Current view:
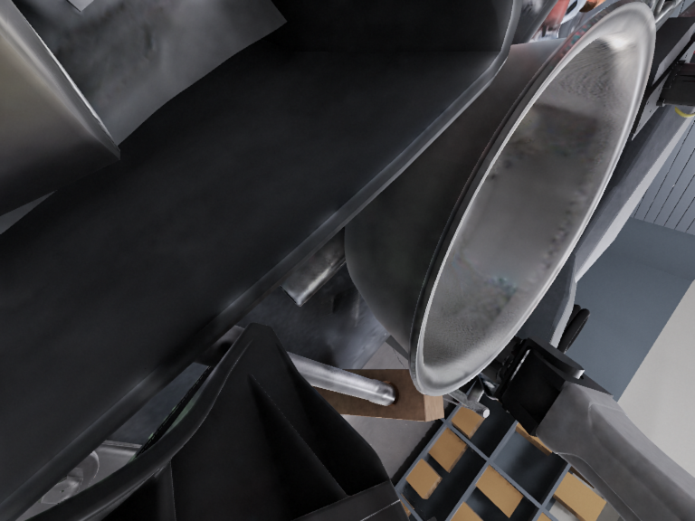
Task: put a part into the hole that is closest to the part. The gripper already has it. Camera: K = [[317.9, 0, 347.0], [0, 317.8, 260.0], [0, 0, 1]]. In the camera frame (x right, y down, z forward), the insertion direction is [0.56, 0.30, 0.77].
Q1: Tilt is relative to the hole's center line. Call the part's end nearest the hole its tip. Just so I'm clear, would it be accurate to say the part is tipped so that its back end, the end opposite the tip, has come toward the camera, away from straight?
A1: No

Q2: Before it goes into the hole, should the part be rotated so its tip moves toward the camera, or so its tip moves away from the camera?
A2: It should be rotated so its tip moves away from the camera.

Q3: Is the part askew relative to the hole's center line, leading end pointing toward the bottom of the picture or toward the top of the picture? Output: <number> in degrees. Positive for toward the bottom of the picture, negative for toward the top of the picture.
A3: 11

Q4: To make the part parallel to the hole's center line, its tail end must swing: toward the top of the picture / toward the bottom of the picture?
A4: Down
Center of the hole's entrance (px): [387, 393]
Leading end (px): [386, 393]
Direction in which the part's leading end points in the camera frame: [0.65, 0.44, 0.62]
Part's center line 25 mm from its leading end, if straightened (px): [365, 394]
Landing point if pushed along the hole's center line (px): [388, 393]
